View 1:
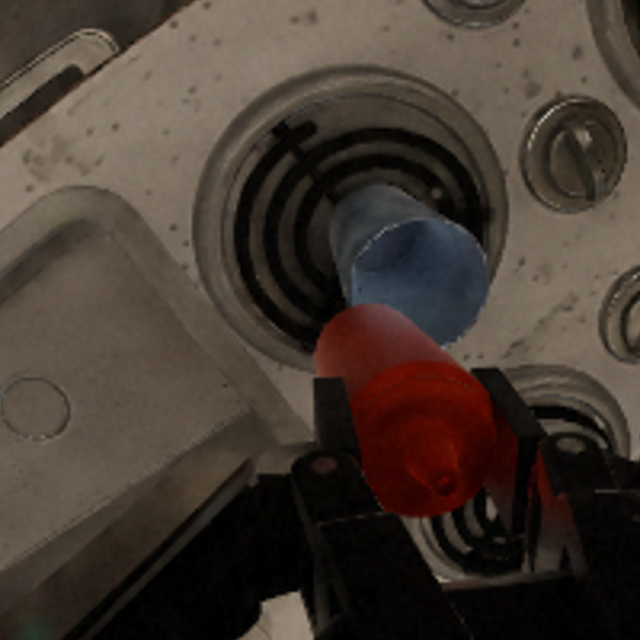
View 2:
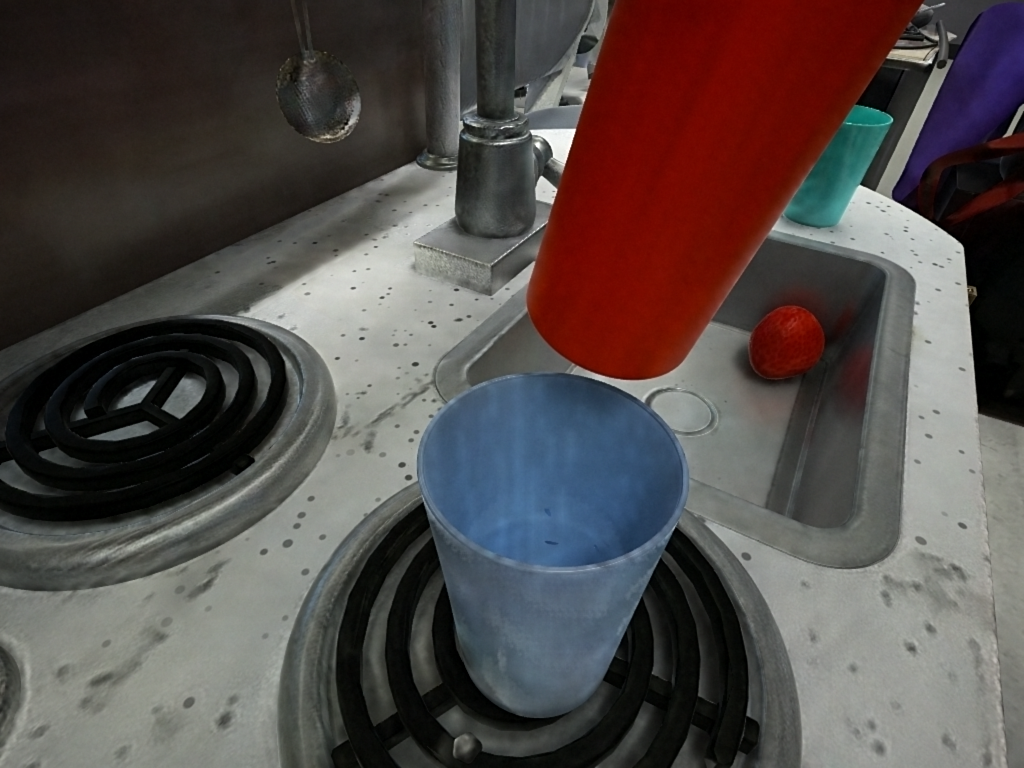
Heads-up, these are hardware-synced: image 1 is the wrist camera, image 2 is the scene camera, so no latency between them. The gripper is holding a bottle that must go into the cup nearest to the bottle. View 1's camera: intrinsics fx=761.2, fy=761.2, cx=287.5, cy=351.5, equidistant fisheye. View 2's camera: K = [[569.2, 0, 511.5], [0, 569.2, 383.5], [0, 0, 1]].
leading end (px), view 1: (368, 356)
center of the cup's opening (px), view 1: (420, 289)
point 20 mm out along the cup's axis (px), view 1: (439, 312)
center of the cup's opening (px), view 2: (551, 454)
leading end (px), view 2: (606, 319)
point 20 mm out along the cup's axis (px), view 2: (560, 367)
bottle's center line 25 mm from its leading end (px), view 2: (659, 208)
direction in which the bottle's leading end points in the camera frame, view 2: [-0.22, 0.64, 0.74]
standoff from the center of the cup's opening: 0.0142 m
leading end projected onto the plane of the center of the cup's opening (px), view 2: (597, 375)
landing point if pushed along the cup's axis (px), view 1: (358, 337)
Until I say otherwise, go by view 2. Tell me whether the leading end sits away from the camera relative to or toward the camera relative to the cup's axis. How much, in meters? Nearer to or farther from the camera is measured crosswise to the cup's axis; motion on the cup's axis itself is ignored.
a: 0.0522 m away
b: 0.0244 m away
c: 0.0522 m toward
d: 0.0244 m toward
b
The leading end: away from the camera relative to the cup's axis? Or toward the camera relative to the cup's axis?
away
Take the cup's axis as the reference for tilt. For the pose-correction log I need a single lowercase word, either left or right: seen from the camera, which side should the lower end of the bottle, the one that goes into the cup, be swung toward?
right
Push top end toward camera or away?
away
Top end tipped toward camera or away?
toward
